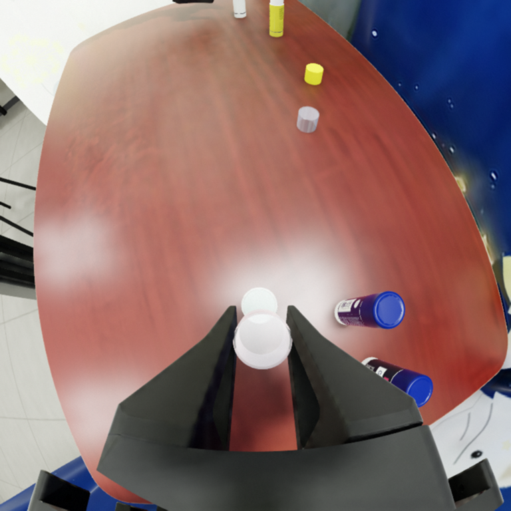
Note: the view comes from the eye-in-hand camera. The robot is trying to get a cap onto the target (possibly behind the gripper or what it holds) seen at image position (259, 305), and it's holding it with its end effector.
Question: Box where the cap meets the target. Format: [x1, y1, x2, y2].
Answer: [190, 280, 320, 410]
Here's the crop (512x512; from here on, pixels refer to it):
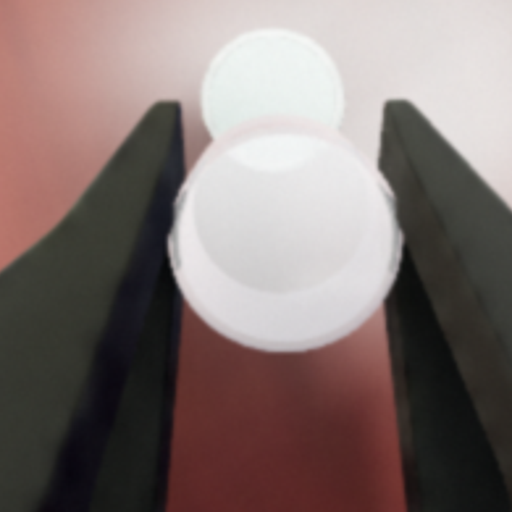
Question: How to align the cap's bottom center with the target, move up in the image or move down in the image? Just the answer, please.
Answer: Up
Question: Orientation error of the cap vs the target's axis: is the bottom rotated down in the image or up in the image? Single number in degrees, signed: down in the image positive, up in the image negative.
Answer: -4
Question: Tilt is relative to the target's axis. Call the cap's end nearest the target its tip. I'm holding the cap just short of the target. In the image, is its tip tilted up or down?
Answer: Up
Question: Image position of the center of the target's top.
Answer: (272, 98)
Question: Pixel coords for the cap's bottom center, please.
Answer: (281, 208)
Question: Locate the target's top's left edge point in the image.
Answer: (200, 98)
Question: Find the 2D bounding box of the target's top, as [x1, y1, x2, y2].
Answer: [200, 28, 343, 170]
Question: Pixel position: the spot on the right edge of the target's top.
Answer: (344, 98)
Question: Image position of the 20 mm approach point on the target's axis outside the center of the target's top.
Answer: (269, 94)
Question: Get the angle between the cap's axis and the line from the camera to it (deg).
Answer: 9
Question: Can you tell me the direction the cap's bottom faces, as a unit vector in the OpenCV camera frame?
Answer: [0.00, 0.15, 0.99]
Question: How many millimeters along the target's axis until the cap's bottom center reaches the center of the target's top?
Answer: Can't tell exactly when looking along the axis: roughly 16 to 33 mm. A side view would help.
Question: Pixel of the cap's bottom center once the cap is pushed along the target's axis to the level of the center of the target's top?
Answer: (282, 196)
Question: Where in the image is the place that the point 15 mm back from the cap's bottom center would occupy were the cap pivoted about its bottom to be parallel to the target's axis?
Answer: (279, 218)
